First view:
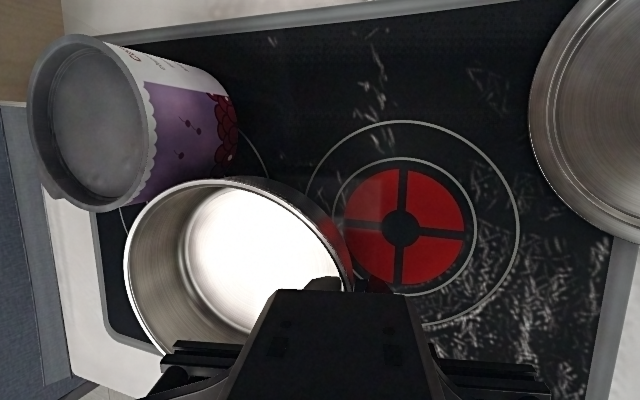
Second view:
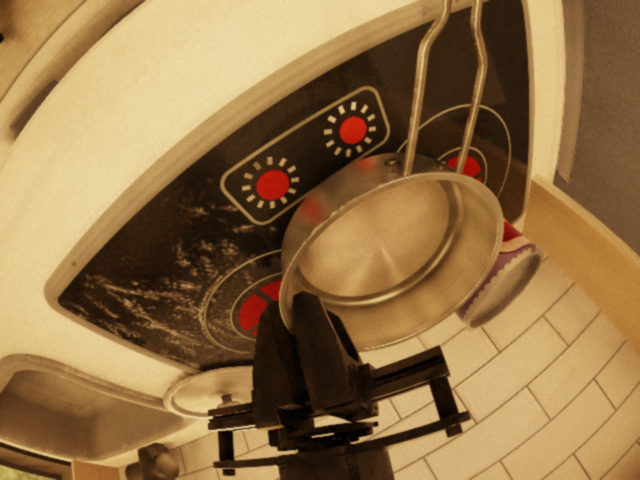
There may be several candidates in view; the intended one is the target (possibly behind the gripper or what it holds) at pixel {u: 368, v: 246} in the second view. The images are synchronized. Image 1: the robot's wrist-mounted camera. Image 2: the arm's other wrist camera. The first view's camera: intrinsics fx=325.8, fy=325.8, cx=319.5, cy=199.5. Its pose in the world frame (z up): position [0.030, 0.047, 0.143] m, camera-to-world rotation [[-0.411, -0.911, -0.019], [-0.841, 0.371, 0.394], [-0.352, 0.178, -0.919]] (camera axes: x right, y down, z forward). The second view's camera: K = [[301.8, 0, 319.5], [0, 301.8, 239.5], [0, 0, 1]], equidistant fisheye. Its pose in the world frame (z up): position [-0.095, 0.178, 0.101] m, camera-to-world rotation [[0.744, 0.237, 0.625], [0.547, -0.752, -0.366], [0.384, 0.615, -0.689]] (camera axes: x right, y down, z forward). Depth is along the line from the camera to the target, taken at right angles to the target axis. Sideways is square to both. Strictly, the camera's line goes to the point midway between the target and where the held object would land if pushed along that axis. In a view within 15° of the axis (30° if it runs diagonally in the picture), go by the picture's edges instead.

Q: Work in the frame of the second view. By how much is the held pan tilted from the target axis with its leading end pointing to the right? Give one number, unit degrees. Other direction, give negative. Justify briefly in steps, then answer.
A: Leading end at [377, 239]
30 mm back along its center line: [405, 286]
If it were straight, that would be at [414, 285]
The difference has a component of 8.4 px to the left
At about 2.52 px/mm, that's 8.4 / 2.52 = 3.3 mm
Its rear end leans asin(3.3 / 30) = 6° that way, so its leading end points to the right
Final answer: +6
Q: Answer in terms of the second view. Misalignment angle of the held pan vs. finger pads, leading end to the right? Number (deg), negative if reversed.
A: -7
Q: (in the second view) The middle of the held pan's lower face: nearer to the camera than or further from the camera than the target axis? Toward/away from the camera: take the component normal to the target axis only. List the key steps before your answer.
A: The second view: leading end at [377, 239], target at [368, 246]
The first view: leading end at [260, 266], target at [279, 226]
Let g be the gap along the axis, d the offset away from the second view's camera, and s the offset to the right in the second view
s ≈ 5.7 mm
In the second view it looks 0.2 mm out along the axis: 0.8 g + 0.61 d - 0.01 s = 0.2
In the first view it looks 12.2 mm across the axis (down is positive): -0.91 d - 0.42 s = 12.2
Solving: g = 12.5 mm, d = -16.0 mm
Final answer: nearer
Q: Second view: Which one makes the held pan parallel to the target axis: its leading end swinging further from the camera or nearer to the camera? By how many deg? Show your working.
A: Leading end at [377, 239]
30 mm back along its center line: [405, 286]
If it were straight, that would be at [414, 285]
The difference has a component of 3.9 px nearer to the camera
At about 1.11 px/mm, that's 3.9 / 1.11 = 3.5 mm
Its rear end leans asin(3.5 / 30) = 7° that way, so its leading end points further from the camera
Final answer: 7 degrees nearer
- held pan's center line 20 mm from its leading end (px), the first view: [241, 288]
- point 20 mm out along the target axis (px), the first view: [258, 237]
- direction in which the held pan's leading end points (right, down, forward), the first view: [0.23, -0.29, 0.93]
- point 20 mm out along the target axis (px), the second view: [388, 272]
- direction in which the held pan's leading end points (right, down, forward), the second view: [-0.23, -0.62, 0.75]
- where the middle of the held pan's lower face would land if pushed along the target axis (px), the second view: [364, 223]
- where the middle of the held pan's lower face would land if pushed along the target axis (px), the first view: [273, 257]
